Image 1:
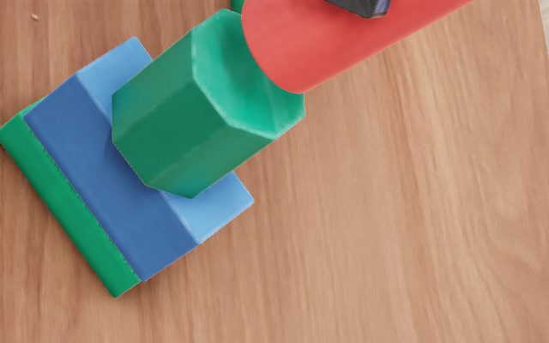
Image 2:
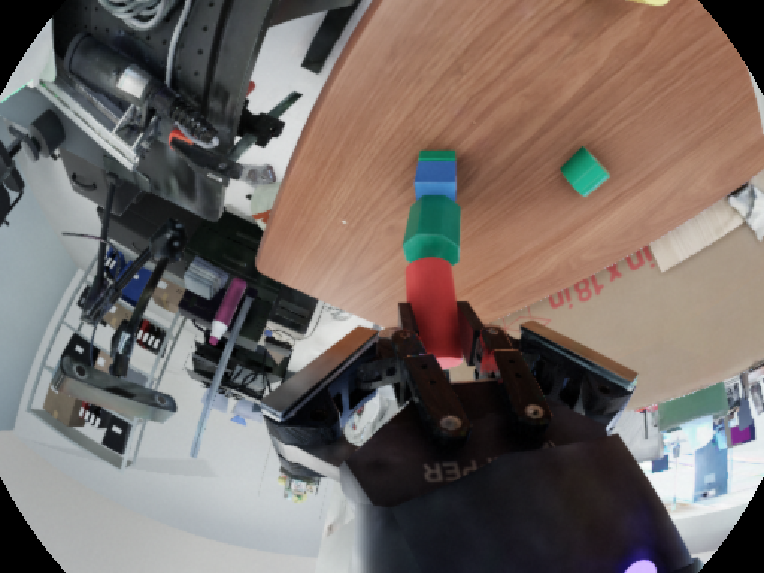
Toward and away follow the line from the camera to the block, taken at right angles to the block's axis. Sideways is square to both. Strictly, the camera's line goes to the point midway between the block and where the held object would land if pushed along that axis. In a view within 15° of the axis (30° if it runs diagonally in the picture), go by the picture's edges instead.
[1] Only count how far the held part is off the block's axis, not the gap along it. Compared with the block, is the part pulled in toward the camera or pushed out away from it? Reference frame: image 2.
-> Pulled in
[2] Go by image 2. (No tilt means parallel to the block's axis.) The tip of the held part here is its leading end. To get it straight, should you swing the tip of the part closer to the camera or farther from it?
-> farther
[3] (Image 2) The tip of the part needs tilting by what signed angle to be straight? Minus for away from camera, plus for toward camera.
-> -6°
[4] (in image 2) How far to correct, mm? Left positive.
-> -1 mm
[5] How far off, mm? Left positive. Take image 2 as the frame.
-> 1 mm
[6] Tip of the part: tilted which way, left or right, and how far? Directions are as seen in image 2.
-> 10° to the left
